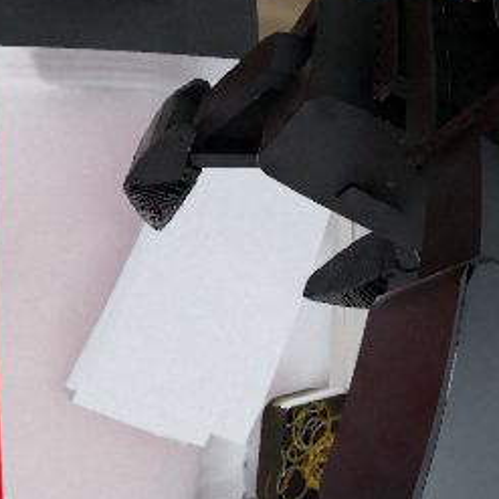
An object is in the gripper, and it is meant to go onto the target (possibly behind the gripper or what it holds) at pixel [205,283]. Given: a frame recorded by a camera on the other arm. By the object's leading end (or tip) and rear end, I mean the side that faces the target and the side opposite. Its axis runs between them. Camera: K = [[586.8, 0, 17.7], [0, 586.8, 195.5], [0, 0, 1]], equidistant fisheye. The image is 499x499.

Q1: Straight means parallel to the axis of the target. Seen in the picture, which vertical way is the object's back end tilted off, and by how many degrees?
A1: Up, 8°

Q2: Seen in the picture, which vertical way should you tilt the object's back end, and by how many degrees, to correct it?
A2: Down, 8°

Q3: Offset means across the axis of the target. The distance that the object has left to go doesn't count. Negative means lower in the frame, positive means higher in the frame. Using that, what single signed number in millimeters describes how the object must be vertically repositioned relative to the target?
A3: -16 mm

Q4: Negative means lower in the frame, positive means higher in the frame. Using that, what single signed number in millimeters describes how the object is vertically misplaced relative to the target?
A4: +16 mm

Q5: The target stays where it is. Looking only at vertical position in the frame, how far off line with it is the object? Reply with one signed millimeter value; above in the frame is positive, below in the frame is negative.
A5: +16 mm

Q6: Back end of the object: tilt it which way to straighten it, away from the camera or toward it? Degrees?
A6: Away from the camera, 12°

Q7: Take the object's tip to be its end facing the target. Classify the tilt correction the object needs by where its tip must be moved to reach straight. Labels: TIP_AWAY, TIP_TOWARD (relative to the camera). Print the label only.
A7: TIP_TOWARD

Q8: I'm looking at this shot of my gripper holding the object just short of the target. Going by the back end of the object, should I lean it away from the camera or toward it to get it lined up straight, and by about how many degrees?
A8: Away from the camera, 12°
